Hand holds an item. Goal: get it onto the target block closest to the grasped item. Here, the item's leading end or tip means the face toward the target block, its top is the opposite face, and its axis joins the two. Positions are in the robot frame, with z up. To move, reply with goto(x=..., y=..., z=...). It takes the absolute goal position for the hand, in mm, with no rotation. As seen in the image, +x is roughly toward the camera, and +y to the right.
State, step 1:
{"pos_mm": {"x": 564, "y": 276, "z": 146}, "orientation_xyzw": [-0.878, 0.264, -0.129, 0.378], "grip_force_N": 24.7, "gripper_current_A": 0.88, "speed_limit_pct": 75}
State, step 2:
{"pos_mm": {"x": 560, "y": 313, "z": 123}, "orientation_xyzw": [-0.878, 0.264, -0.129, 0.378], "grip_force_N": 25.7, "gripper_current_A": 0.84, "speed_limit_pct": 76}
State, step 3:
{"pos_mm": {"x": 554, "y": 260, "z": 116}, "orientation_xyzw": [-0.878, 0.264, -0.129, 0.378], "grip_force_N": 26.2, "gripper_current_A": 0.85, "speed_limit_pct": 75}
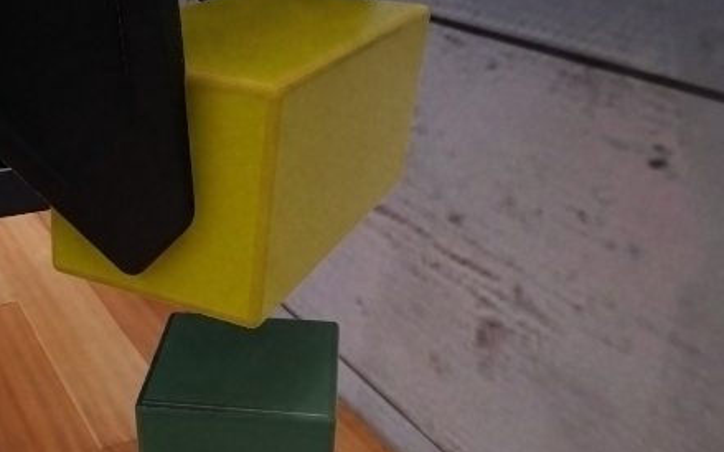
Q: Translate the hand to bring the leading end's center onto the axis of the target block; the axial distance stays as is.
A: goto(x=556, y=259, z=116)
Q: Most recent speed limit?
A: 75%
